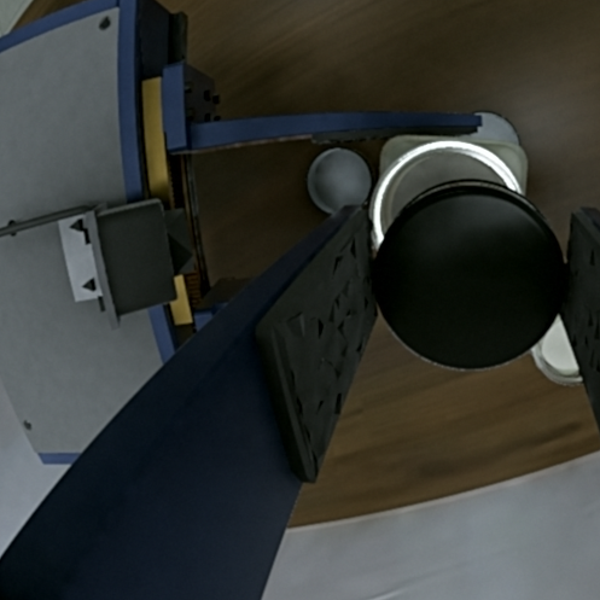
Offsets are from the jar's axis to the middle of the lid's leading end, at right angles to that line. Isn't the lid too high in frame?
No
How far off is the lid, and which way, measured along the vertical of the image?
10.4 mm toward the bottom
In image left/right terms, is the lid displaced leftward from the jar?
No
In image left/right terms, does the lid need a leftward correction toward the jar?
Yes
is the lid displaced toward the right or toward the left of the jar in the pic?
toward the right
